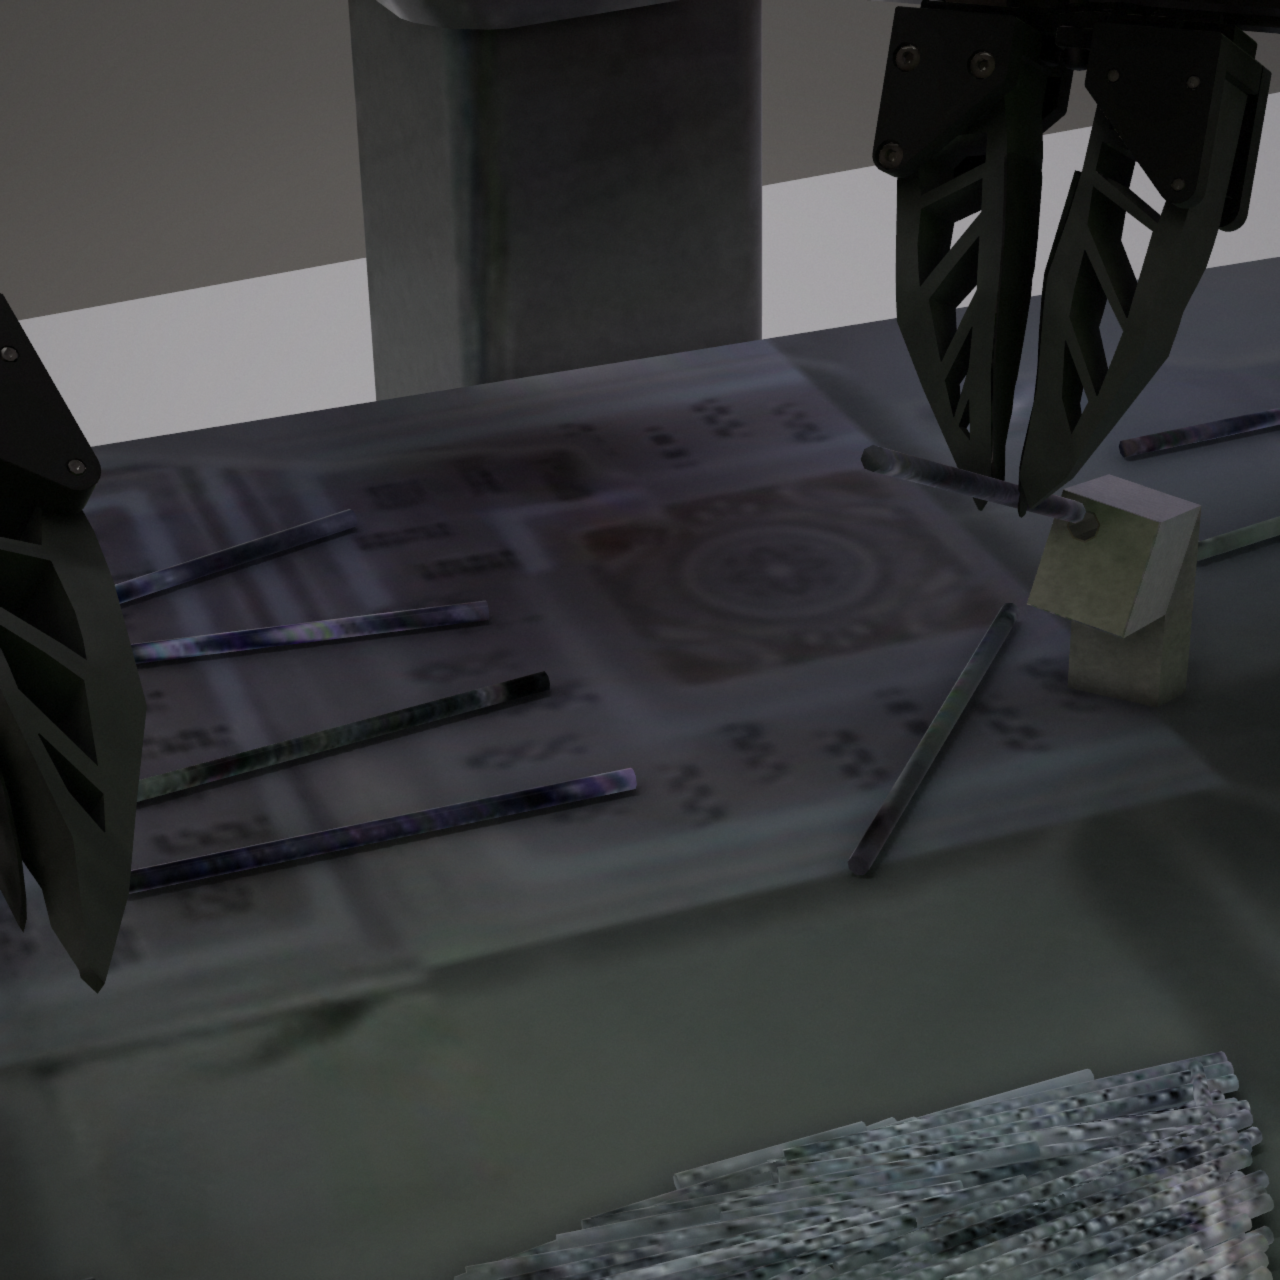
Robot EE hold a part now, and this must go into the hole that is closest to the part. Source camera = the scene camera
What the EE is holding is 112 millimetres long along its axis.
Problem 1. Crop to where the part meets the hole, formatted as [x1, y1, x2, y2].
[1020, 450, 1120, 550]
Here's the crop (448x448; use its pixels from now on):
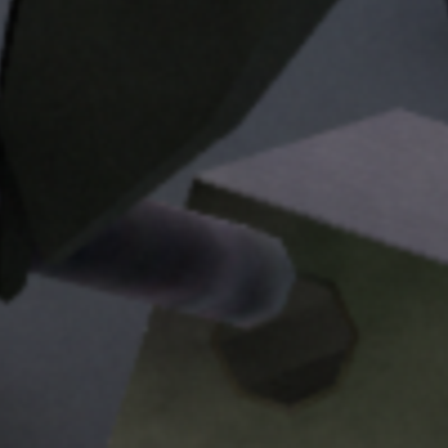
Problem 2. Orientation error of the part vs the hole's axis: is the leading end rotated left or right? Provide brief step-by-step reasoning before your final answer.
Leading end at (246, 277)
10 mm back along its center line: (177, 259)
If it were straight, that would be at (196, 295)
The difference has a component of 19.6 px left
At about 21.4 px/mm, that's 19.6 / 21.4 = 0.9 mm
Its back end leans asin(0.9 / 10) = 5° that way, so its leading end points right
Final answer: Right
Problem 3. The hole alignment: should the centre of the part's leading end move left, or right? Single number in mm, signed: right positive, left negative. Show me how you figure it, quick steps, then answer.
Leading end at (246, 277), hole at (284, 338)
Gap along the axis ≈ 2.6 mm
Pushed straight in, it lands at (259, 272)
Its miss has a component of 26.5 px left
Scale that way ≈ 21.05 px/mm
Offset = 26.5 / 21.05 = 1.3 mm
Final answer: +1.3
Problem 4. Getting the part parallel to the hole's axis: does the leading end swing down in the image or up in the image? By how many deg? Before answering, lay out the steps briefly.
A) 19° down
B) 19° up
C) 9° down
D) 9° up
Leading end at (246, 277)
10 mm back along its center line: (177, 259)
If it were straight, that would be at (196, 295)
The difference has a component of 35.3 px up in the image
At about 21.71 px/mm, that's 35.3 / 21.71 = 1.6 mm
Its back end leans asin(1.6 / 10) = 9° that way, so its leading end points down in the image
Final answer: D
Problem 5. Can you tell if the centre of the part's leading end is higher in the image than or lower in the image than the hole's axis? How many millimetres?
Higher, 3.1 mm
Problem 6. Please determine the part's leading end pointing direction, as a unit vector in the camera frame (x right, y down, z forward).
[0.45, 0.04, 0.89]
